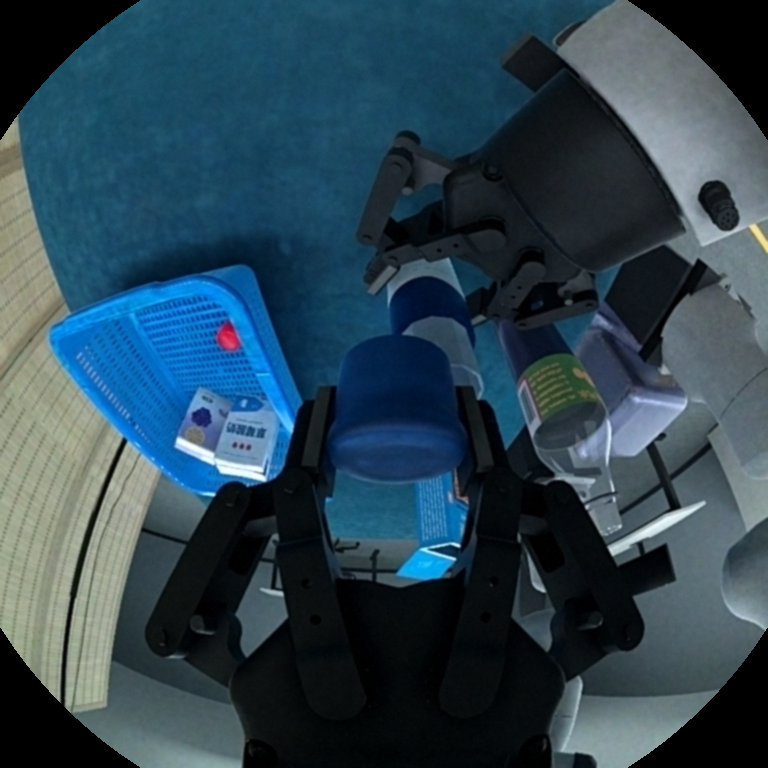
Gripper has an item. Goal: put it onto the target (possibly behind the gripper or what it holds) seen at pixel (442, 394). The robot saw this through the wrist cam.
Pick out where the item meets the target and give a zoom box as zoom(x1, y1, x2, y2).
zoom(230, 200, 580, 550)
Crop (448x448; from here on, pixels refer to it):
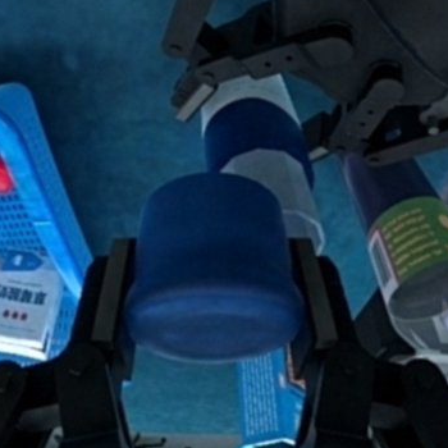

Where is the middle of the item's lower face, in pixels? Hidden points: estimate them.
(211, 223)

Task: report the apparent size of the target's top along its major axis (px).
107

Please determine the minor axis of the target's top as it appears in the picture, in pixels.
70

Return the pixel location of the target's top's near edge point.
(270, 208)

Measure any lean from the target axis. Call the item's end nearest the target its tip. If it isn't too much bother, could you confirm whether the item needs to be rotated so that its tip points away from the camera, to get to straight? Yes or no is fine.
Yes

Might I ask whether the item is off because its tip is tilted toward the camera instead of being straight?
Yes

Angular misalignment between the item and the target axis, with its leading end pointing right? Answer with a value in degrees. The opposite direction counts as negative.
+1

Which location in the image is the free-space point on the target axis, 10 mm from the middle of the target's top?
(275, 270)

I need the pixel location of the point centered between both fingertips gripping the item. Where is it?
(212, 269)

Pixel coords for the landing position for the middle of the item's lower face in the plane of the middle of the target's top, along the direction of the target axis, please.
(211, 211)

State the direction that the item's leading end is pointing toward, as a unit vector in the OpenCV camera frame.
[0.00, -0.80, 0.61]

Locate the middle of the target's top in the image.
(272, 248)

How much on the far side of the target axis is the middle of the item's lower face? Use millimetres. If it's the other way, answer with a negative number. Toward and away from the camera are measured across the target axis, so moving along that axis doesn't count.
-22

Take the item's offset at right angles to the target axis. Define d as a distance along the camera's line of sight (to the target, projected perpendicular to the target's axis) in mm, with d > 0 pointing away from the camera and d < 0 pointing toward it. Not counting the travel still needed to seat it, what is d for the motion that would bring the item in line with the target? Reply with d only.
22

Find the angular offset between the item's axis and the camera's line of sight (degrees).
51
